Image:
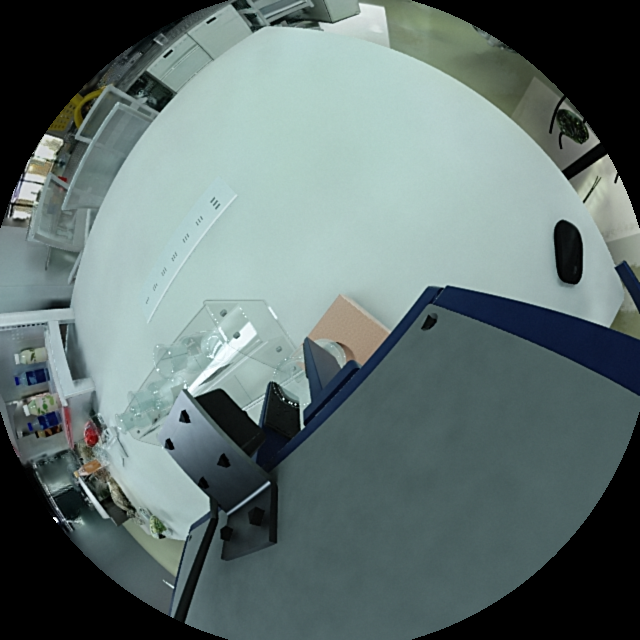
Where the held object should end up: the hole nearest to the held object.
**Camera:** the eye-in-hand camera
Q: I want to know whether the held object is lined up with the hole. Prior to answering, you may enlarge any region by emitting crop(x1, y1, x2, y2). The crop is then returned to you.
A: crop(270, 290, 390, 410)
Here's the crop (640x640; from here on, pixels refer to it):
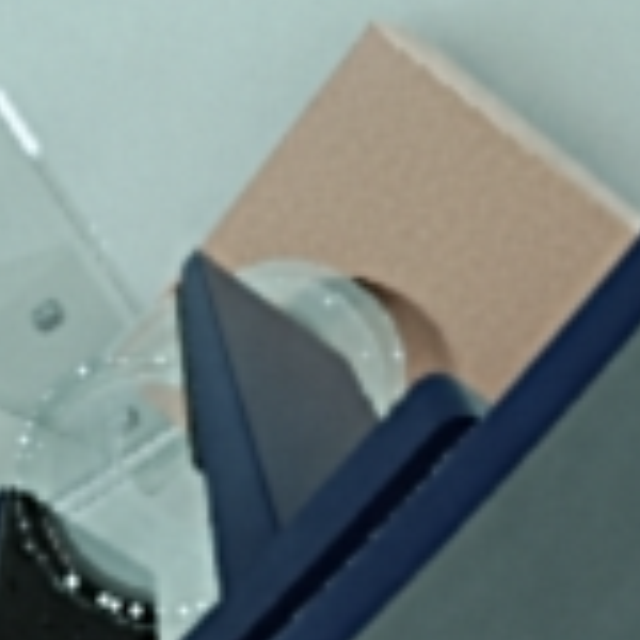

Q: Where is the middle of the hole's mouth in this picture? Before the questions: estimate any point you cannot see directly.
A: [350, 384]

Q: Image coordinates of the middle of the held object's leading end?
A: [294, 373]

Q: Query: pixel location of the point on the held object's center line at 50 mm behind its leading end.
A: [226, 427]

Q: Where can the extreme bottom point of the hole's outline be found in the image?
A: [348, 488]

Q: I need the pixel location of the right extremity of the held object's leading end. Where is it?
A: [408, 379]

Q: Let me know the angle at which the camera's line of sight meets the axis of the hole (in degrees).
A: 19 degrees

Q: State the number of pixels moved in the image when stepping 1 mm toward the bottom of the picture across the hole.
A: 4.6

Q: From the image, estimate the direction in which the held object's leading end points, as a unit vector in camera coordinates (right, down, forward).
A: [0.23, 0.00, 0.97]

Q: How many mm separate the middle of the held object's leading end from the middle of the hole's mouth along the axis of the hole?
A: Can't tell exactly at this size: about 4 to 31 mm. A closer look would help.

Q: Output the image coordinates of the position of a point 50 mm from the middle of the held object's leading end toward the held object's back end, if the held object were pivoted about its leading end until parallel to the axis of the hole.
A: [213, 450]

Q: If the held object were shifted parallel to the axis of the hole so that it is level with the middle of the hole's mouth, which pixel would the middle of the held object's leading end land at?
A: [318, 349]

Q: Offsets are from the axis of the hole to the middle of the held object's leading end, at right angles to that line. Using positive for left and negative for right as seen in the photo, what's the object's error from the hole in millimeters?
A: +7 mm

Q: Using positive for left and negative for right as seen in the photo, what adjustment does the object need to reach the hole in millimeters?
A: -7 mm

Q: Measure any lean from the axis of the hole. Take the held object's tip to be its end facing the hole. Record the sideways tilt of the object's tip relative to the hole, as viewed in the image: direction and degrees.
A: Left, 2°

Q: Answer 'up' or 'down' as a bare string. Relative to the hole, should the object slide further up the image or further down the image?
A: down

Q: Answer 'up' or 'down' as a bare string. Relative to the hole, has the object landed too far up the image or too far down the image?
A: up

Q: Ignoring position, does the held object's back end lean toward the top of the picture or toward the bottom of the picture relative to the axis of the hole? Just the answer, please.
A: Up

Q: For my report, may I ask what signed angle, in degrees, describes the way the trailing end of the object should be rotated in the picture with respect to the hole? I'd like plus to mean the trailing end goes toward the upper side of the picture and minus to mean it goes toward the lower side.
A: -5°
